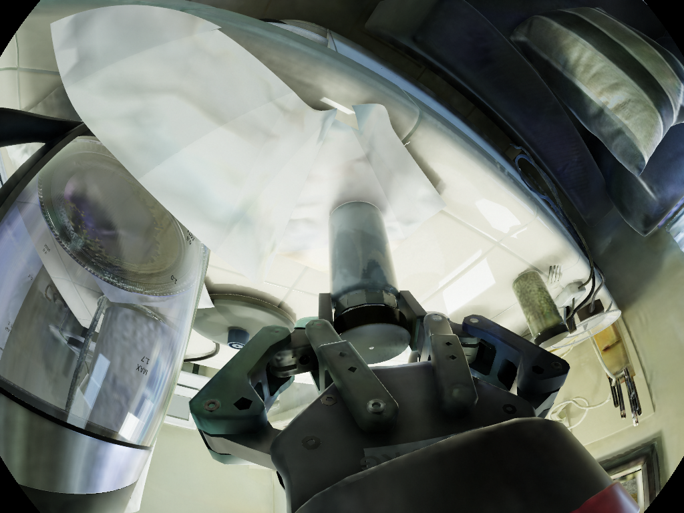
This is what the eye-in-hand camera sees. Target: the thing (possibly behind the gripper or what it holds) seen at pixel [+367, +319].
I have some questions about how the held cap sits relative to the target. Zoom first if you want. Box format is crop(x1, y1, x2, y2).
crop(290, 250, 410, 370)
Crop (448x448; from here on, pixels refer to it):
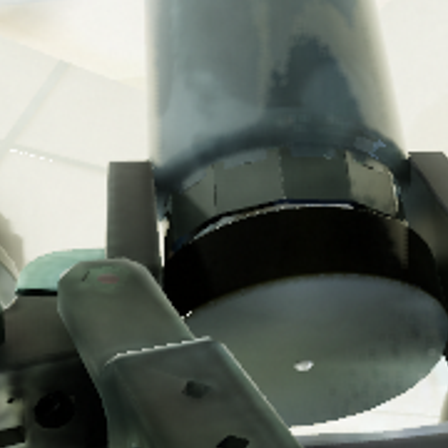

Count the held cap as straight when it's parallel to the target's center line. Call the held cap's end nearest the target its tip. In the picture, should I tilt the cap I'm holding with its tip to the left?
No

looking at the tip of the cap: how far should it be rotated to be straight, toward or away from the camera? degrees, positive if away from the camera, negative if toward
-8°

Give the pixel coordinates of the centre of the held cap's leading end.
(293, 294)

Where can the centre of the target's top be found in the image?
(288, 260)

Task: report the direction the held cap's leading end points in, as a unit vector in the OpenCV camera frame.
[-0.06, -0.65, 0.75]

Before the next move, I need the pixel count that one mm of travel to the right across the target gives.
6.5

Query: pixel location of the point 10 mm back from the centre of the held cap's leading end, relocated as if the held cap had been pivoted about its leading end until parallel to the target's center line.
(299, 355)

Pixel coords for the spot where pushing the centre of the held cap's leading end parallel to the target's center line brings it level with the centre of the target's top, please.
(289, 259)

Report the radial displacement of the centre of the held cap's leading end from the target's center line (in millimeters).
0 mm
